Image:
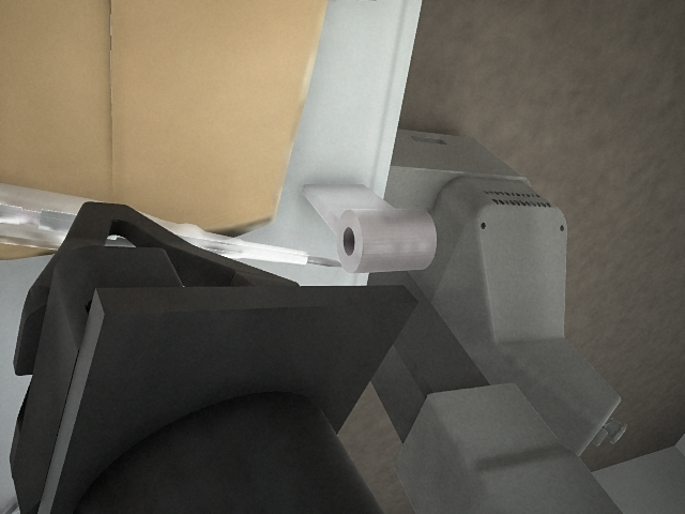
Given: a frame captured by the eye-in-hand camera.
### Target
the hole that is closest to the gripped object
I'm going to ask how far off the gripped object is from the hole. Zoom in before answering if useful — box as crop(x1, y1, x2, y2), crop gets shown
crop(260, 200, 400, 340)
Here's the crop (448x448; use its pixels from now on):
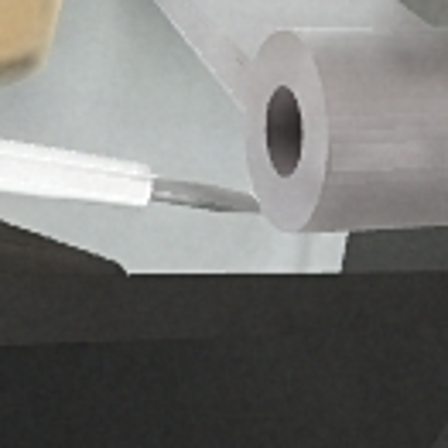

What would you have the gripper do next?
Tilt the gripped object's tail end 10° down in the image and 7° away from the camera, pivoting on its leading end. Move the gripped object 9.4 mm up in the image. Then push it straight in.

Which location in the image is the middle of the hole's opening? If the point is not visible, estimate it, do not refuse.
(283, 131)

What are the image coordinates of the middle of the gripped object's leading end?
(256, 204)

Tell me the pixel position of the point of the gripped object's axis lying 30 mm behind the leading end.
(44, 172)

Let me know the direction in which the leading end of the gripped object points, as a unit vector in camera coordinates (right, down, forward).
[0.86, 0.13, 0.49]

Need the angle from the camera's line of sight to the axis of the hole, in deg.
66°

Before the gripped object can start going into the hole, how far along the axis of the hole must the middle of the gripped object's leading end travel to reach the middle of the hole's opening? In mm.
4.5 mm

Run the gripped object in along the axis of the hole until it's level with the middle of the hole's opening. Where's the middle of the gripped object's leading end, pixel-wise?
(287, 202)

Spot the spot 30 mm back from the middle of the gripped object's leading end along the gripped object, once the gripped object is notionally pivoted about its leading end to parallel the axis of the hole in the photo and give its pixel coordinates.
(33, 215)

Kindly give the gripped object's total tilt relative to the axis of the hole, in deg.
12°
